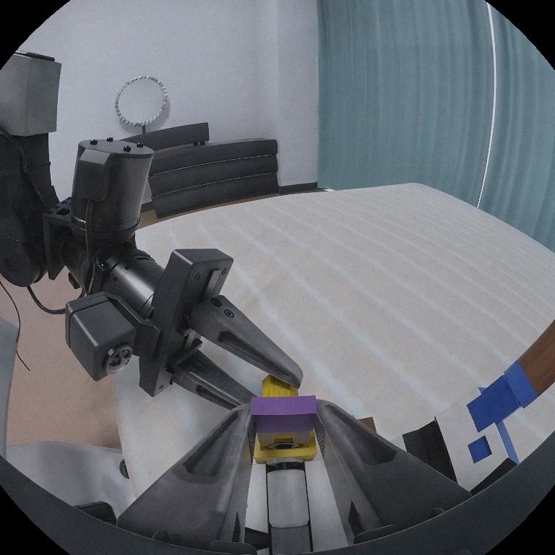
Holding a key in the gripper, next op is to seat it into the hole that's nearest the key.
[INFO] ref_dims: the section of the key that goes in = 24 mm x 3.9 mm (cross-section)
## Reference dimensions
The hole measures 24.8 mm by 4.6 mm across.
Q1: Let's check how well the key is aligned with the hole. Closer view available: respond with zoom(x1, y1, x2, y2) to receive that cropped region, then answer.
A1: zoom(250, 380, 350, 480)
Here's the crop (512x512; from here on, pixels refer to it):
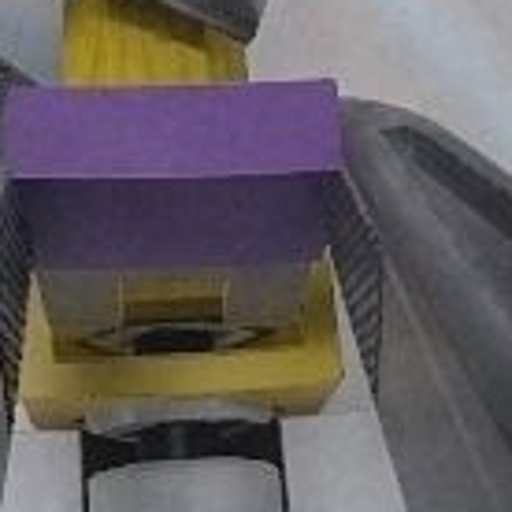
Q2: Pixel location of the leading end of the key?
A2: (173, 320)
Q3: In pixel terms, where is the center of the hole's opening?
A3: (177, 328)
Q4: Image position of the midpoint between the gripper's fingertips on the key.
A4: (171, 173)
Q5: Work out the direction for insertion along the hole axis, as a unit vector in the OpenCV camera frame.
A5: [0.01, 0.81, 0.59]
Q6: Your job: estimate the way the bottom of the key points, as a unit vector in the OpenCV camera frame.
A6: [0.02, 0.86, 0.52]
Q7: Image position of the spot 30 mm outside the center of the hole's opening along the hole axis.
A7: (183, 241)
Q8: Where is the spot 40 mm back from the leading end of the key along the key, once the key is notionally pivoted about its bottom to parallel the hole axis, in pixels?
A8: (180, 185)
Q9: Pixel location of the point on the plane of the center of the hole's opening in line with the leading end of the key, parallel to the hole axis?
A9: (173, 326)
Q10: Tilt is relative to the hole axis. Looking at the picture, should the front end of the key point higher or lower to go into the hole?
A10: higher
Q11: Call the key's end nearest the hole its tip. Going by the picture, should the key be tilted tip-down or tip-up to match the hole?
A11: tip-up
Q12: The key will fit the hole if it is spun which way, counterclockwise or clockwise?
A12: counterclockwise
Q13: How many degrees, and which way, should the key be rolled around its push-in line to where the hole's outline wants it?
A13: 2° counterclockwise.
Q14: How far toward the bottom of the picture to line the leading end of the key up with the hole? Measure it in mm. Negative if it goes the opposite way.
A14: 0.3
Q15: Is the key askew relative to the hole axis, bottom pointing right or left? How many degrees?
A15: Right, 1°
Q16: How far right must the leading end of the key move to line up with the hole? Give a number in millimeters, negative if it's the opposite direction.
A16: 0.4
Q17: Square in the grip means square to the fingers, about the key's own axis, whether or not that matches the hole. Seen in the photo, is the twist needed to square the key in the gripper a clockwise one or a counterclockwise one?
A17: It's a counterclockwise twist.
